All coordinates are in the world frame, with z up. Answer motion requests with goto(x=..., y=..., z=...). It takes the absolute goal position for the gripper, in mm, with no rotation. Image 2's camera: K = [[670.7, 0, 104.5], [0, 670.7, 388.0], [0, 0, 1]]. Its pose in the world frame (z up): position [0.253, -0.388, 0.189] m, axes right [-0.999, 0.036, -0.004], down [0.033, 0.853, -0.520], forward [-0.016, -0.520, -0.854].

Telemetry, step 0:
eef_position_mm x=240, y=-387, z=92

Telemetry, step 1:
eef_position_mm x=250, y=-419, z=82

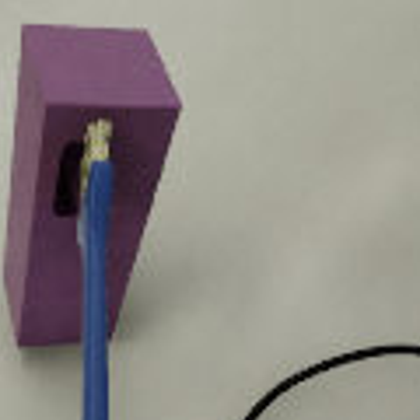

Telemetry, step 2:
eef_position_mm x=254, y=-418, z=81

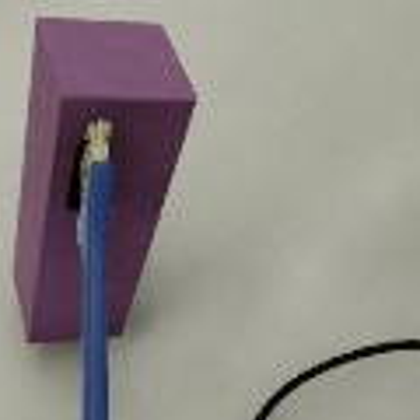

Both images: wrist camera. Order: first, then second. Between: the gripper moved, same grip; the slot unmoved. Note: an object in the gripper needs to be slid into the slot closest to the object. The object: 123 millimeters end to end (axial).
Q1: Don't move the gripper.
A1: goto(x=254, y=-418, z=81)
